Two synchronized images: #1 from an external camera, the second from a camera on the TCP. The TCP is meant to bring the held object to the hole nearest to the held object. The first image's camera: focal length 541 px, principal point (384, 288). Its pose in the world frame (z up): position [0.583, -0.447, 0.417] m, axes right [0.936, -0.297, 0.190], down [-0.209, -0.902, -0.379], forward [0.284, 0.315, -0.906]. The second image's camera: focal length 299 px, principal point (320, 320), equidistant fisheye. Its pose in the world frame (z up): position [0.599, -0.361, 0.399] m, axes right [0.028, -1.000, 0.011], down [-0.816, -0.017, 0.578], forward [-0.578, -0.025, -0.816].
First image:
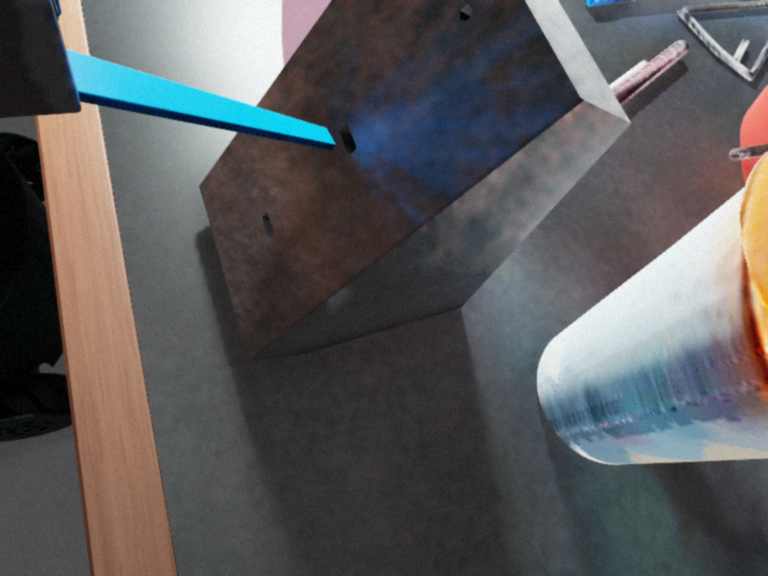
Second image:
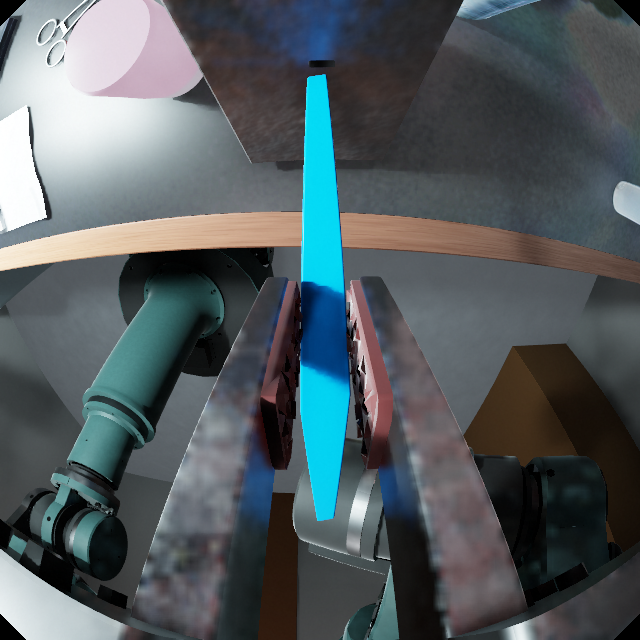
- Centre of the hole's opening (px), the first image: (347, 139)
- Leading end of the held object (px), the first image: (330, 139)
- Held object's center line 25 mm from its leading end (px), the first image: (251, 119)
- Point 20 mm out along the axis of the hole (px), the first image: (286, 126)
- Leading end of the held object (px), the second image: (317, 76)
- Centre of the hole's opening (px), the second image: (321, 63)
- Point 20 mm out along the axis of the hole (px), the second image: (323, 111)
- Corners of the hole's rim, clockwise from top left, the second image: (308, 60), (335, 60), (335, 67), (308, 67)
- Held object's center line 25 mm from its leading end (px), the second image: (319, 138)
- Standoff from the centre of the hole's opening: 3 mm
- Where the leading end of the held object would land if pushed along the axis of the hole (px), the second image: (316, 69)
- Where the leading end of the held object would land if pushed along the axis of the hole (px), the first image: (340, 141)
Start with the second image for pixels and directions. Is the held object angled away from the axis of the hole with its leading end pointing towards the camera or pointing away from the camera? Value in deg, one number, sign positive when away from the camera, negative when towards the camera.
+2
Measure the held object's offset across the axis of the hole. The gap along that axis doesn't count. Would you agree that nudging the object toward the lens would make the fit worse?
No
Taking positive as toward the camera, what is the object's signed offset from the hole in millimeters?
-3 mm
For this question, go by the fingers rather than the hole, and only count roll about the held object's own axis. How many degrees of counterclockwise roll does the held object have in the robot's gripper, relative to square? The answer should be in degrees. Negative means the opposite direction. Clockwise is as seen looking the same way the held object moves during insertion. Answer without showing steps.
0
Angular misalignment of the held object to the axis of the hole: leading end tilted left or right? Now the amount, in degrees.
0 deg
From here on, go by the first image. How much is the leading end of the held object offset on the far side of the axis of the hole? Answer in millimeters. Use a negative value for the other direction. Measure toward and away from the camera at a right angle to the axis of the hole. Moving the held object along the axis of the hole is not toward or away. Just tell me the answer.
+3
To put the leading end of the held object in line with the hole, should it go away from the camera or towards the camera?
Towards
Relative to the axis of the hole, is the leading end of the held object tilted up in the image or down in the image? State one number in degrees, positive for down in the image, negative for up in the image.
+1
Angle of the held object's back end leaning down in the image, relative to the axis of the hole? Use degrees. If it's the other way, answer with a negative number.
-1
